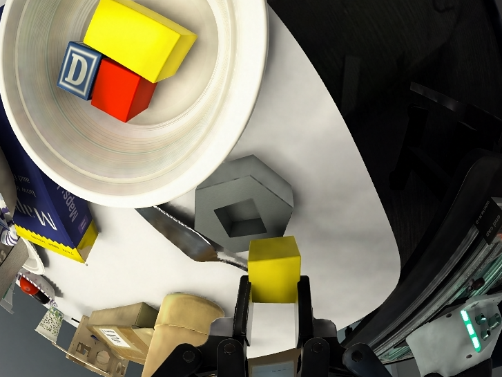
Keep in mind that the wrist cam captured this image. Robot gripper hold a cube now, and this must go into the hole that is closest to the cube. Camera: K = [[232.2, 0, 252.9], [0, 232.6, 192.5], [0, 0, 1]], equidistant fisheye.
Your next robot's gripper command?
Swing the cube's back end 25 deg farther from the camera, pivoting on its leading end. Twist it 16 deg counterclockwise, as seen from its back end. Move the cube 23.2 mm left and 10.2 mm closer to the camera. Then guide it straight in.
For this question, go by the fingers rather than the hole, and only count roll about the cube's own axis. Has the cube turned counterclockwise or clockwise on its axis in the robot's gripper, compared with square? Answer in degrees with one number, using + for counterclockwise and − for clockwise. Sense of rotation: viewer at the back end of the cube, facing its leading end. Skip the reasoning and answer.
1
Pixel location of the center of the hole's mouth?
(240,220)
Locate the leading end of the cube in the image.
(272,258)
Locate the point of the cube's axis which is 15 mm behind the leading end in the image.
(273,269)
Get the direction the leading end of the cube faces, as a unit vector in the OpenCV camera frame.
[0.04, -0.20, 0.98]
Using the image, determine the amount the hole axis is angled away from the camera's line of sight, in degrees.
44
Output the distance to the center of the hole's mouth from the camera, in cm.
15.9 cm
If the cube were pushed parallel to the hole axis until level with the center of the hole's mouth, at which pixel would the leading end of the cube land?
(272,233)
